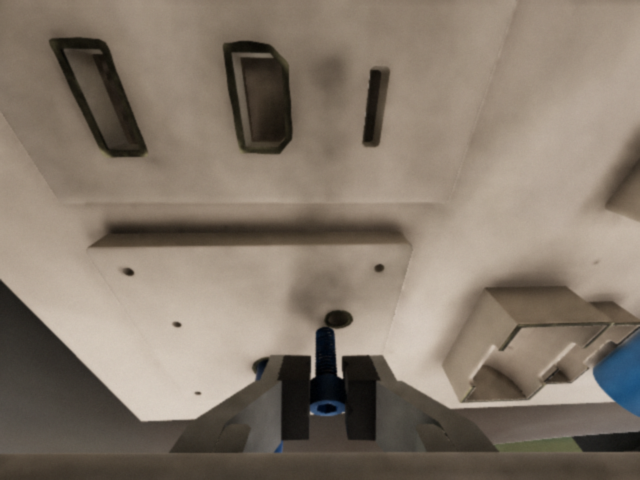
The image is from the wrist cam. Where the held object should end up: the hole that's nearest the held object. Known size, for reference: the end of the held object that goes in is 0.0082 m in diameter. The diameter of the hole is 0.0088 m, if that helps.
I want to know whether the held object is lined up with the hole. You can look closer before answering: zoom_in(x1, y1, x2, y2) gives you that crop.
zoom_in(250, 310, 380, 440)
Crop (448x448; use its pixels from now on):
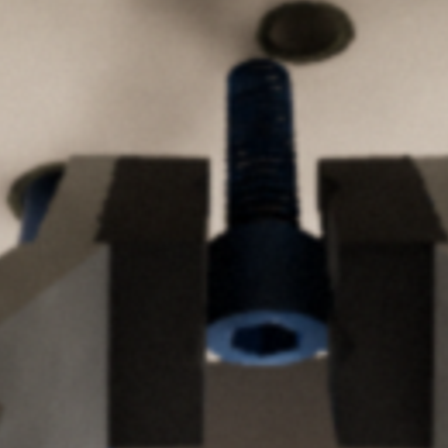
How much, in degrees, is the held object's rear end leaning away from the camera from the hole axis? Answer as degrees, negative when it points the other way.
1
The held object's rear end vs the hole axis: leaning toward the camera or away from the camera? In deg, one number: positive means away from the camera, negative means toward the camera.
1
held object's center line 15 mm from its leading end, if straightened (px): [266, 199]
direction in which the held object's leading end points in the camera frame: [-0.01, -0.56, 0.83]
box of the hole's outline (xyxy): [269, 10, 339, 56]
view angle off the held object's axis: 56°
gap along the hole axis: 3.2 mm
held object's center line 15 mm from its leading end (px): [262, 201]
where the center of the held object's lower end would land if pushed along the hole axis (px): [257, 56]
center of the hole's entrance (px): [304, 33]
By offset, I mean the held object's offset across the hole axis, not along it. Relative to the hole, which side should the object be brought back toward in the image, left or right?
Right
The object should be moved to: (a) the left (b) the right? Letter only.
b
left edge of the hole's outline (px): [269, 36]
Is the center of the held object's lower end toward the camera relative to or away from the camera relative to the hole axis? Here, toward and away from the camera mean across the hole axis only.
away
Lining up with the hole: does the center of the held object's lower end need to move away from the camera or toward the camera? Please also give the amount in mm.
3.6 mm toward
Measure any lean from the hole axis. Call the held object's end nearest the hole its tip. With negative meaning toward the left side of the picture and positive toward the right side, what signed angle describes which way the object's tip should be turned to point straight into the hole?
-2°
